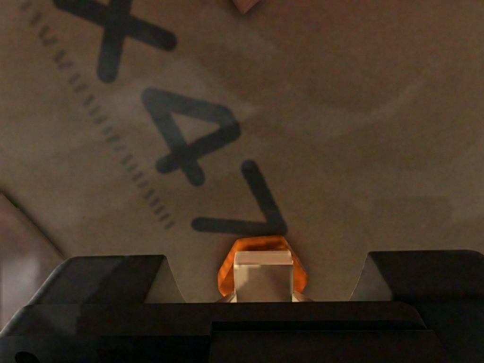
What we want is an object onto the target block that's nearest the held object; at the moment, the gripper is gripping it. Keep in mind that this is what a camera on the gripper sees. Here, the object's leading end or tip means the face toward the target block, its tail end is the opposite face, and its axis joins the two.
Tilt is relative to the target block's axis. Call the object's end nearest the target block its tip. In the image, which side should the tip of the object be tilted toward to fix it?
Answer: Left

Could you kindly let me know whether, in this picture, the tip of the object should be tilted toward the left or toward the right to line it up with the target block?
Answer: The tip should be tilted toward the left.

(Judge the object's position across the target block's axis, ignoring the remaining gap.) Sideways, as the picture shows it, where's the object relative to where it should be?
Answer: Too far left

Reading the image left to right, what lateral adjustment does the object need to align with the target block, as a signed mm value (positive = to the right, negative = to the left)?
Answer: +2.3 mm

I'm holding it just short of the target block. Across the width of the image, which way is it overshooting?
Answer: To the left.

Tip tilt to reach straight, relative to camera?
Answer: 8° toward the camera.
